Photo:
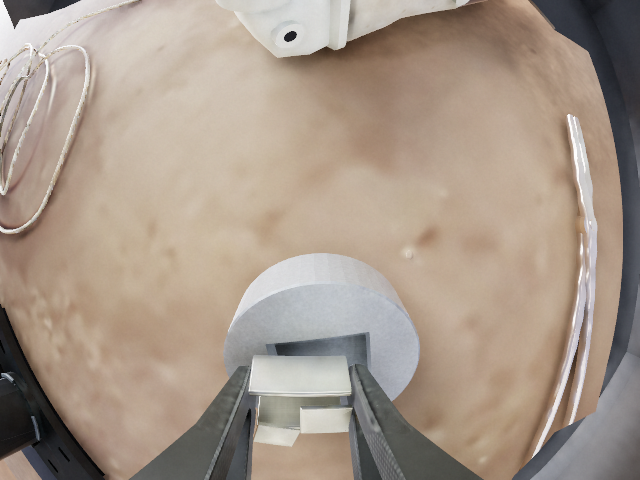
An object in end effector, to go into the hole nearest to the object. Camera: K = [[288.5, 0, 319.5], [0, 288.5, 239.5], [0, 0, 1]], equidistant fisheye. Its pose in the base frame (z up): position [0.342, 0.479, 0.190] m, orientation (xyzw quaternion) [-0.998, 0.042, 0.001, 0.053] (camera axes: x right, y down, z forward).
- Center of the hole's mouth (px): [322, 370]
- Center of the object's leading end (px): [299, 373]
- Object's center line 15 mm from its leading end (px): [299, 406]
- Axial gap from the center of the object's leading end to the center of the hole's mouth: 2.3 mm
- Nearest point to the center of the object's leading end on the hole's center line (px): [322, 374]
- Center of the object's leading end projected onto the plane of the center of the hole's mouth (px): [299, 369]
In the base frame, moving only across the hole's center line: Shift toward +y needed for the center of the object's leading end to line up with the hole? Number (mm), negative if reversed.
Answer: -1.2
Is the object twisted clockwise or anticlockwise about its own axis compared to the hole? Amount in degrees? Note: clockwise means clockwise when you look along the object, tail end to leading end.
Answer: Clockwise, 10 degrees
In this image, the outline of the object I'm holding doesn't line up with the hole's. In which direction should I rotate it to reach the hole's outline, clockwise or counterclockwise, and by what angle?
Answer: Counterclockwise, 10°.
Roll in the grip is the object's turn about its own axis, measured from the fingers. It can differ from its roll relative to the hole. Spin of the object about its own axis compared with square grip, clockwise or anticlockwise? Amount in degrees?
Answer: 0 degrees
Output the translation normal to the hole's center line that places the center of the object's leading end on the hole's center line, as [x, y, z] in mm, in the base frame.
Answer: [8.7, -1.2, -0.5]
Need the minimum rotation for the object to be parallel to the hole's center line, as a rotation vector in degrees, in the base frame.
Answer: [-9, -1, 0]
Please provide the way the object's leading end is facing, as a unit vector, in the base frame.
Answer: [-0.02, 0.54, -0.84]
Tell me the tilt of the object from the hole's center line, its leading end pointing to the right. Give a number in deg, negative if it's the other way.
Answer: -2
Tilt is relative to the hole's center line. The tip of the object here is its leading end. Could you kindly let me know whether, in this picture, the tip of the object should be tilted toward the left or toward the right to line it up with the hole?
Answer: The tip should be tilted toward the right.
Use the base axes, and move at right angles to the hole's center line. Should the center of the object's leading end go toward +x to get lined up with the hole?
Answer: Yes
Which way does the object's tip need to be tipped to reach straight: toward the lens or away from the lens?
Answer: Away from the lens, by 8°.
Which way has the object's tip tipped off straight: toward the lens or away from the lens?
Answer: Toward the lens, by 8°.
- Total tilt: 9 degrees
